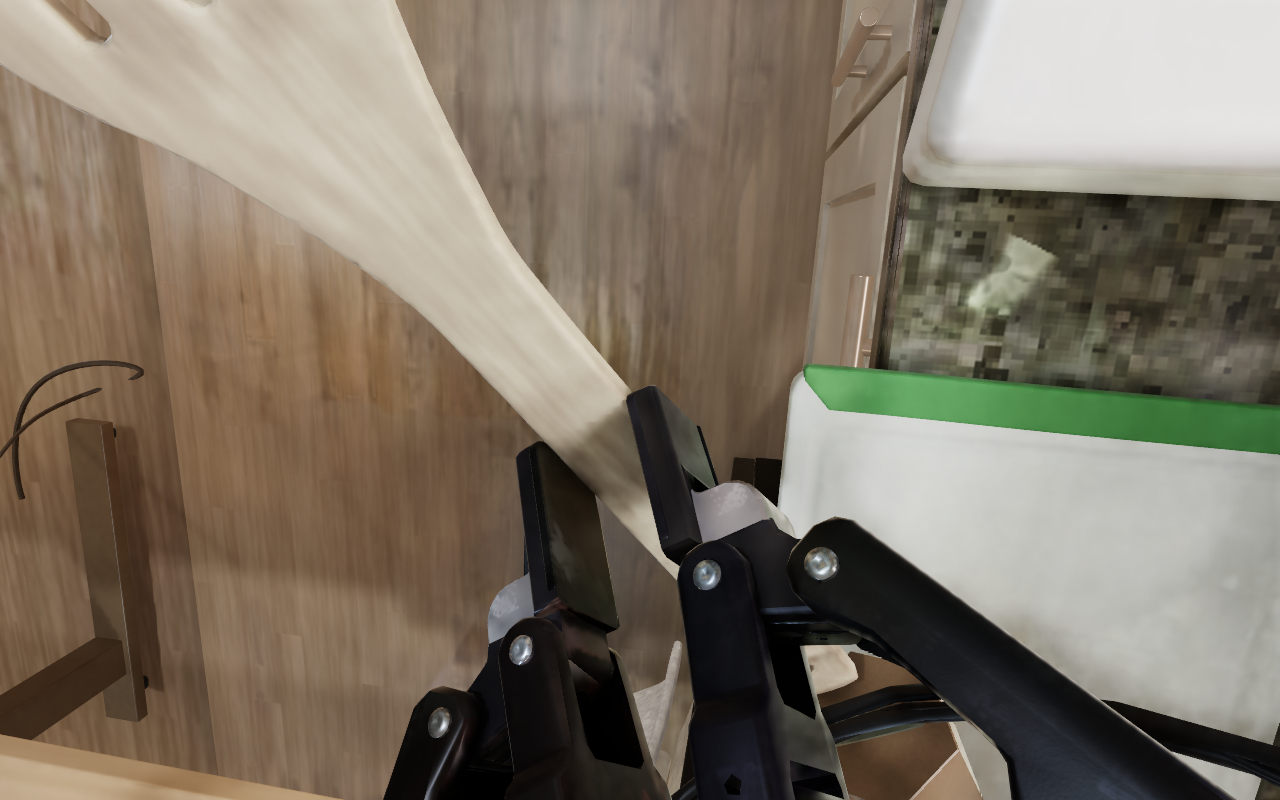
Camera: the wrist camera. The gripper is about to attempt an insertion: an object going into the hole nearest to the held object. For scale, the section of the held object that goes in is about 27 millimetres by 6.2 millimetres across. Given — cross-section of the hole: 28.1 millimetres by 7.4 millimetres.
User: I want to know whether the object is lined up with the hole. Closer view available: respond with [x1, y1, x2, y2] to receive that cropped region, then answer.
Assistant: [680, 510, 970, 800]
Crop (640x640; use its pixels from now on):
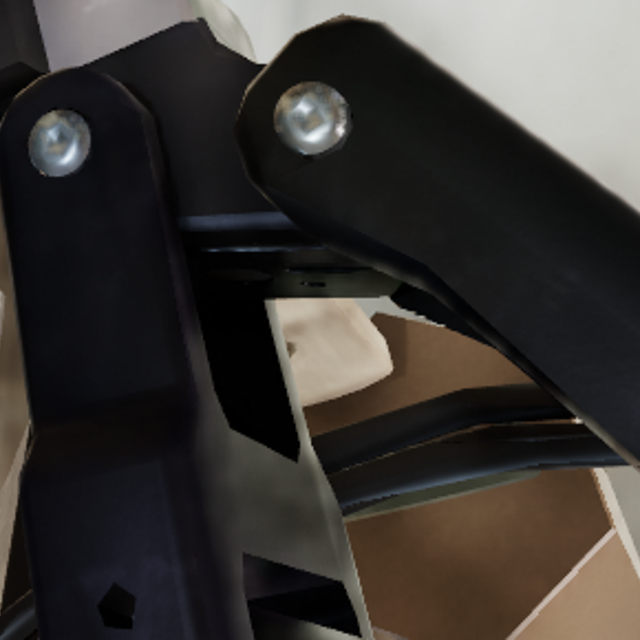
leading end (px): x=311, y=387

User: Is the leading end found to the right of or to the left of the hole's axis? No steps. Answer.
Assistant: left

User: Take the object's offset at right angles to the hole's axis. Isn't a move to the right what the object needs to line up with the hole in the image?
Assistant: Yes
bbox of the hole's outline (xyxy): [327, 427, 527, 516]
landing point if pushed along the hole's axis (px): x=315, y=393
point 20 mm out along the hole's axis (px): x=389, y=417
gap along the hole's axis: 2.1 mm

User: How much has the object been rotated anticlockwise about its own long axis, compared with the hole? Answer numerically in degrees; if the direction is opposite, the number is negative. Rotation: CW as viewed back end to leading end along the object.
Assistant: -1

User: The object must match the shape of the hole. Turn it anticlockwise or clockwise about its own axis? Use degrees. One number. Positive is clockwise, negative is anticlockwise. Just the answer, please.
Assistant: -1
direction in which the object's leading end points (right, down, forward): [0.49, 0.62, 0.61]

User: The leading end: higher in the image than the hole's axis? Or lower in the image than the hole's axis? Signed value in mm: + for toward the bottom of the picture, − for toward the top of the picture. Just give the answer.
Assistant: -14.8
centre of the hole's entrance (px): x=425, y=473
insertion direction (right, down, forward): [0.45, 0.66, 0.60]
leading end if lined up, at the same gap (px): x=421, y=467
